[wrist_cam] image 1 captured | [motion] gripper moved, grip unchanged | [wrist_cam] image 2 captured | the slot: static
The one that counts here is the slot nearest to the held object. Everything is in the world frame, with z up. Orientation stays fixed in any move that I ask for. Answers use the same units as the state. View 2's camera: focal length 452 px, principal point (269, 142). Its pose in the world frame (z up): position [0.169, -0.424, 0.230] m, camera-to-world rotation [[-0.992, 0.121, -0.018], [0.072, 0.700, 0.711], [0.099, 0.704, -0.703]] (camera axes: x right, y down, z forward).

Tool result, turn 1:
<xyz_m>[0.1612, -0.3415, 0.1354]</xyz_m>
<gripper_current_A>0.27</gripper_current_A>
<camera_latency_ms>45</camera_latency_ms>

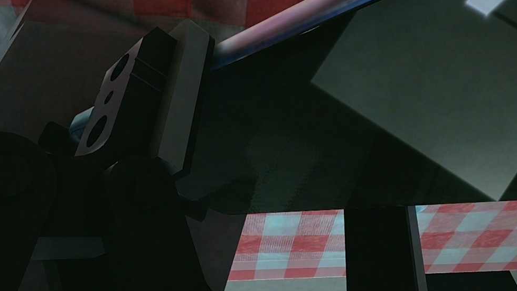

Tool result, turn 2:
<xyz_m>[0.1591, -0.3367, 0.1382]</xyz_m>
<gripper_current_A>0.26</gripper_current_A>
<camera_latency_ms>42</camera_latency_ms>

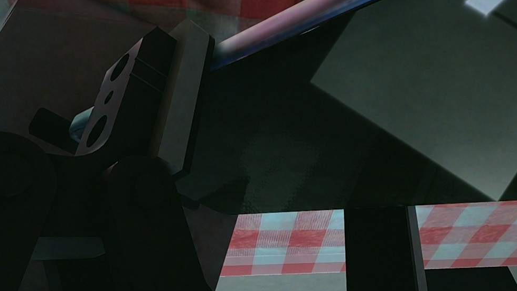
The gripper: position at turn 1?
[0.1612, -0.3415, 0.1354]
